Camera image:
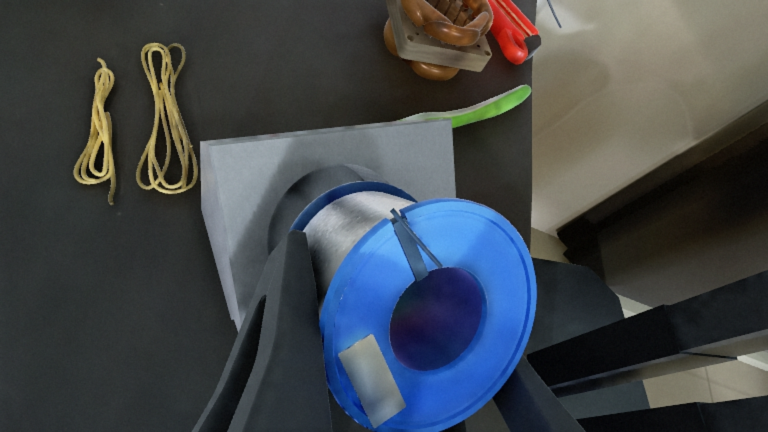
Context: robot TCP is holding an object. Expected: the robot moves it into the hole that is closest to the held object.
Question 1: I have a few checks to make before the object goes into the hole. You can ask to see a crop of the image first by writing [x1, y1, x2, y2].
[190, 120, 470, 400]
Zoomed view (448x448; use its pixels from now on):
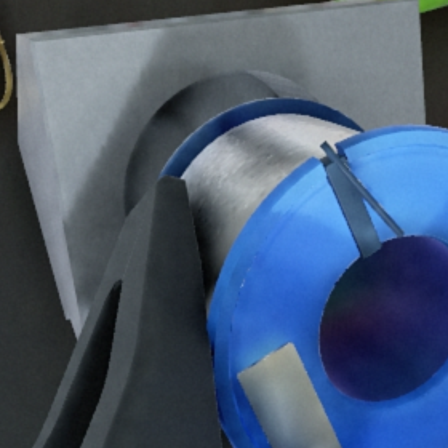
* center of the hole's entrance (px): (244, 189)

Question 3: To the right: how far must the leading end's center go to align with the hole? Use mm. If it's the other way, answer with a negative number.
+3

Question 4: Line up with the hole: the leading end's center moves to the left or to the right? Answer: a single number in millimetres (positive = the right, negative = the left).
+3
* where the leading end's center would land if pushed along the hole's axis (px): (231, 199)

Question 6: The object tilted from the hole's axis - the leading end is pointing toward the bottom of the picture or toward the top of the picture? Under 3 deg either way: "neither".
neither
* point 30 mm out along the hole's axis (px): (304, 226)
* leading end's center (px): (276, 230)
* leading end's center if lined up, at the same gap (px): (290, 217)

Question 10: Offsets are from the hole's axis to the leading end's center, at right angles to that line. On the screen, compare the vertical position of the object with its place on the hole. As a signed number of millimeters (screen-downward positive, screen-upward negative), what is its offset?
+2 mm

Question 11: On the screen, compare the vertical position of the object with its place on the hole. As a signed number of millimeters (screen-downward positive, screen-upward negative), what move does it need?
-2 mm
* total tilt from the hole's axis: 1 deg
